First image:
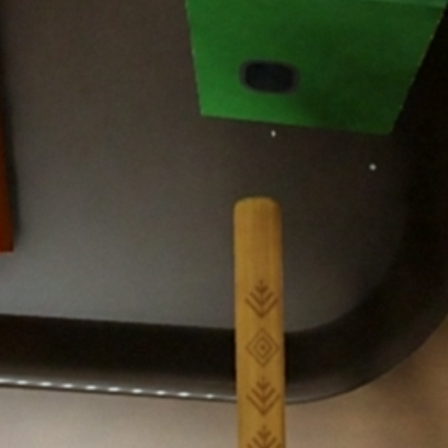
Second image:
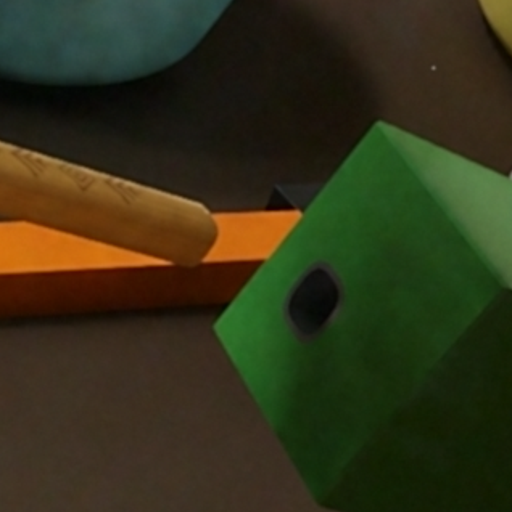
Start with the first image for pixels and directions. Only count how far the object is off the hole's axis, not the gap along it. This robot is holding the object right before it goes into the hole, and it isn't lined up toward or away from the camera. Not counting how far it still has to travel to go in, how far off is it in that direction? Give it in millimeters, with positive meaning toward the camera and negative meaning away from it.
+2.9 mm
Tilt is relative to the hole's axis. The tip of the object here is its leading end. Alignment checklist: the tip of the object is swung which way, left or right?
left
